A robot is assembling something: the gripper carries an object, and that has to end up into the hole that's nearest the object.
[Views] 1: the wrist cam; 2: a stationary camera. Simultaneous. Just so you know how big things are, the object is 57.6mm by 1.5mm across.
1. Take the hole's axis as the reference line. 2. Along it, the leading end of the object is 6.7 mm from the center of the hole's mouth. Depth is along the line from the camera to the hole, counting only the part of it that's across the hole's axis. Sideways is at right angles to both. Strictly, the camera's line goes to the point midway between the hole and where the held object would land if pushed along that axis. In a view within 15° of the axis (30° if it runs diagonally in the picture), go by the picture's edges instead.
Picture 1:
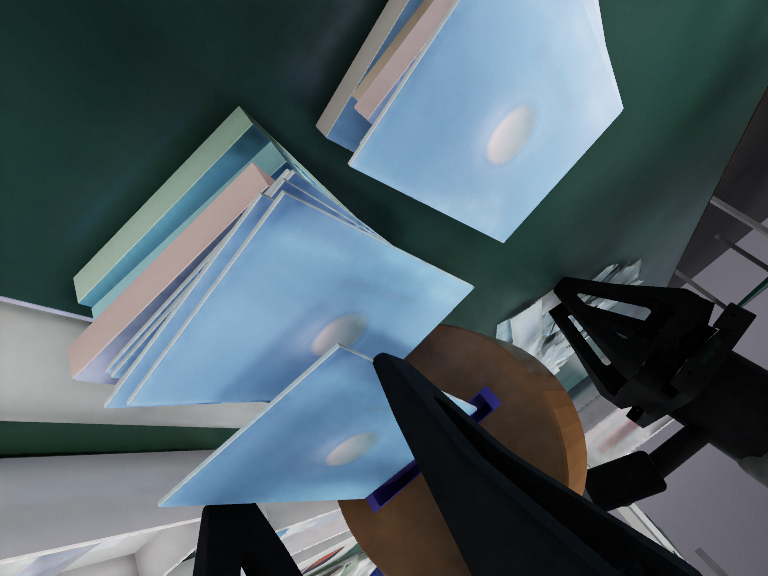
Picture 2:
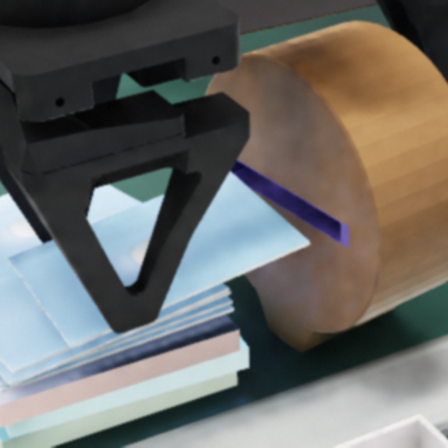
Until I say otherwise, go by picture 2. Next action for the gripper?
Tilt the object's rear end 10.5° toward the viewer, pivoting on its leading end. Then slide it straight in.
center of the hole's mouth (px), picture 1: [427, 452]
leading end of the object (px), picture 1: [418, 453]
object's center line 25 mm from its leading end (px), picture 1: [385, 449]
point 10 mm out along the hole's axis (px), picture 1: [415, 455]
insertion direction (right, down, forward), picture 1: [0.54, 0.20, 0.82]
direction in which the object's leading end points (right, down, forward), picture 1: [0.51, 0.38, 0.77]
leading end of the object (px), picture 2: [267, 204]
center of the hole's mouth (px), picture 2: [281, 196]
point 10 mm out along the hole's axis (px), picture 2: [258, 205]
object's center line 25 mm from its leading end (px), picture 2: [203, 231]
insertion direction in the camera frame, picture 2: [0.82, -0.31, 0.49]
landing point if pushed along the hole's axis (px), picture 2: [282, 198]
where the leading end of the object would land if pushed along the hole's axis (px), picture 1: [426, 451]
